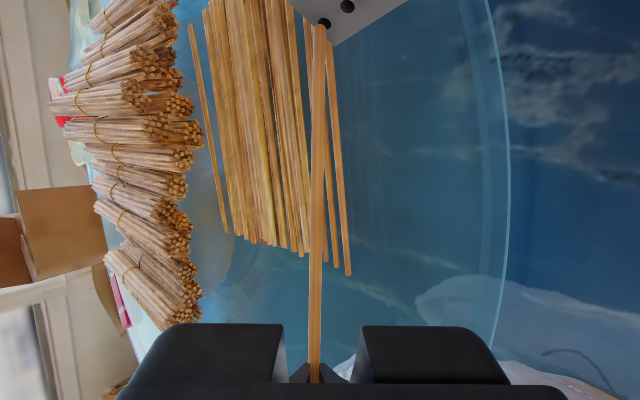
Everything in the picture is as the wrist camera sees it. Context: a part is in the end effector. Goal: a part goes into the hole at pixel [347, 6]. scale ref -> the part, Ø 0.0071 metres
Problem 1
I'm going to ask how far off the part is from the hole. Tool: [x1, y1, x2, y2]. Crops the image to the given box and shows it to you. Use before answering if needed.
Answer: [270, 0, 380, 110]
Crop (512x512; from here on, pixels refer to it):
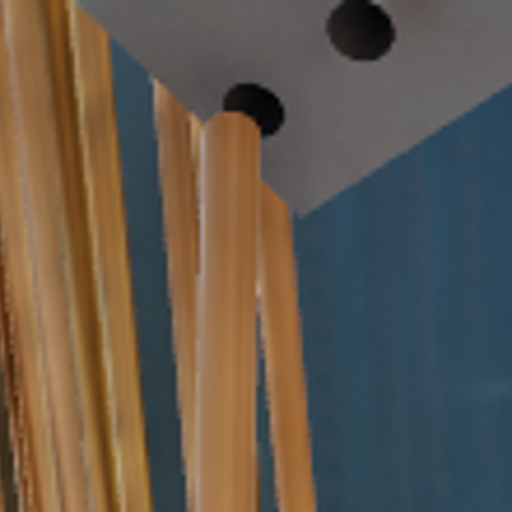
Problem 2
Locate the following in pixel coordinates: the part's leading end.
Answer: (231, 130)
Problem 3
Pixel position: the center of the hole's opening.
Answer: (360, 31)
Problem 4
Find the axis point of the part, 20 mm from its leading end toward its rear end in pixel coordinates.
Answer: (228, 282)
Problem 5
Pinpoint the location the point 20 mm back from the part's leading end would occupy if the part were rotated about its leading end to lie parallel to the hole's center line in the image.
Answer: (191, 262)
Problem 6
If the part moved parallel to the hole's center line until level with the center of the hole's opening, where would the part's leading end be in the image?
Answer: (248, 75)
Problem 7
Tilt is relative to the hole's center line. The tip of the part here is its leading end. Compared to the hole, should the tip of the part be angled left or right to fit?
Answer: Right.
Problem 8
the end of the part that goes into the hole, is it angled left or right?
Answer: left
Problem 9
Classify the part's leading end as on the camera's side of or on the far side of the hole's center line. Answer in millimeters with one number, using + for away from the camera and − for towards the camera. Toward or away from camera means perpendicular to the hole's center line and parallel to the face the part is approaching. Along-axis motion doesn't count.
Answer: 11.2
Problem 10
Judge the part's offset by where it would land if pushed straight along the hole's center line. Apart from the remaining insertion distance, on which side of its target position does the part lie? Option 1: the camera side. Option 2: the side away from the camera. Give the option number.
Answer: 2
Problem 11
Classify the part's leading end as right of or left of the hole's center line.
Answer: left
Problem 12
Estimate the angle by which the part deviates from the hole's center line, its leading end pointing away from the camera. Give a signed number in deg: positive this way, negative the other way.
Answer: -6
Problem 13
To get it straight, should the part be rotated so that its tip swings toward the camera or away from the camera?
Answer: Away from the camera
